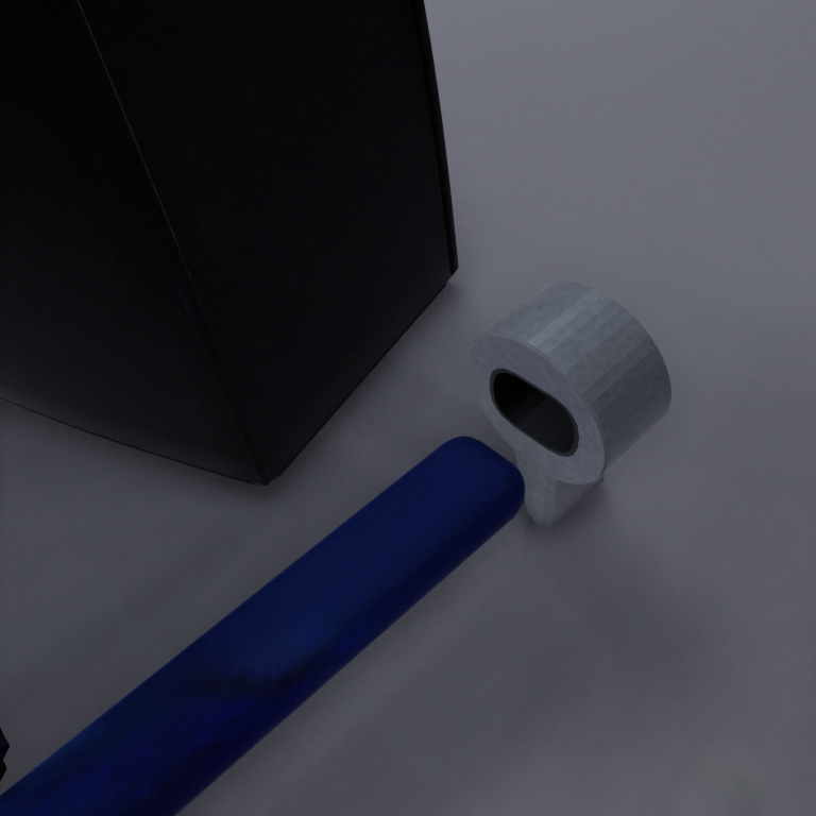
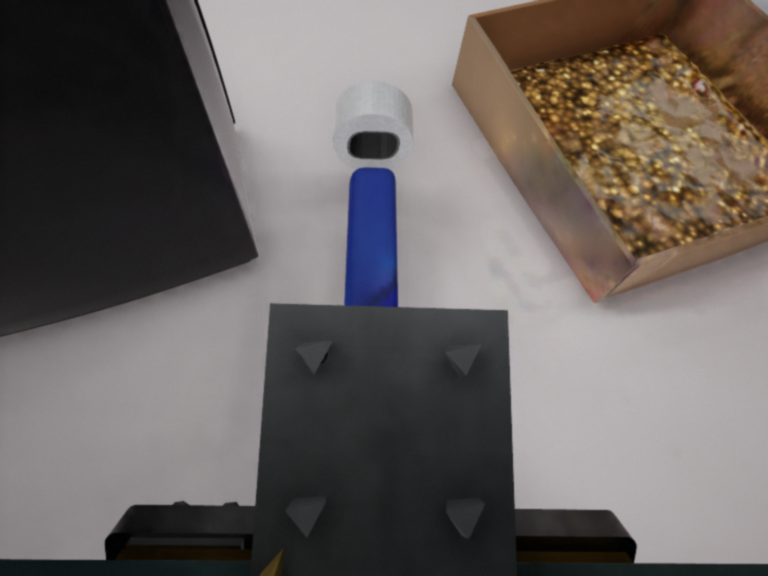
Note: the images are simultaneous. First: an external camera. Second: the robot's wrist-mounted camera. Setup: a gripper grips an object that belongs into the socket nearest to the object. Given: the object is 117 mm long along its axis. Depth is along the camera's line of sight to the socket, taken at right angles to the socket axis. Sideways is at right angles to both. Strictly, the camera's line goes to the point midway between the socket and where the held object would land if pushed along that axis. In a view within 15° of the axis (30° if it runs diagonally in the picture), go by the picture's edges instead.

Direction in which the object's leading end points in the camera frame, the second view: [0.00, -0.88, 0.48]
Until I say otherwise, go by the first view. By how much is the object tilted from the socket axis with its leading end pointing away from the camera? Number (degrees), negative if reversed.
0.9
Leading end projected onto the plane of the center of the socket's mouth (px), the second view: (372, 156)
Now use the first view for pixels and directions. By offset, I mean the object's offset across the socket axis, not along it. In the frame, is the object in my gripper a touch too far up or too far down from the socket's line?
down
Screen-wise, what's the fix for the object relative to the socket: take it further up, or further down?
Take it further up on the screen.
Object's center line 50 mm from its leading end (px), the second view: (371, 277)
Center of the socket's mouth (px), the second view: (373, 145)
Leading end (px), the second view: (372, 173)
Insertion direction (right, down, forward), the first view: [0.73, -0.57, 0.37]
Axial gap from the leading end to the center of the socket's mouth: 8.8 mm
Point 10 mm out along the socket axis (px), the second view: (373, 164)
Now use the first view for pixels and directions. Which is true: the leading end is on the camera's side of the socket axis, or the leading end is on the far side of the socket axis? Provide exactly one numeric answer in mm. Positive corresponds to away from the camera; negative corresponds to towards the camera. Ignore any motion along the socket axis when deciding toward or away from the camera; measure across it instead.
5.6
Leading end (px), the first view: (500, 462)
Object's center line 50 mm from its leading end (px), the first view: (283, 643)
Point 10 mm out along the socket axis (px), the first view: (494, 444)
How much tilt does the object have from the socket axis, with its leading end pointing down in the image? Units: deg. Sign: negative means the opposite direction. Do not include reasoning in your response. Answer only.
0.9
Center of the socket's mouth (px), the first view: (532, 412)
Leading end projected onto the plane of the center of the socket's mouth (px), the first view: (532, 434)
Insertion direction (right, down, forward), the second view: [-0.01, -0.89, 0.46]
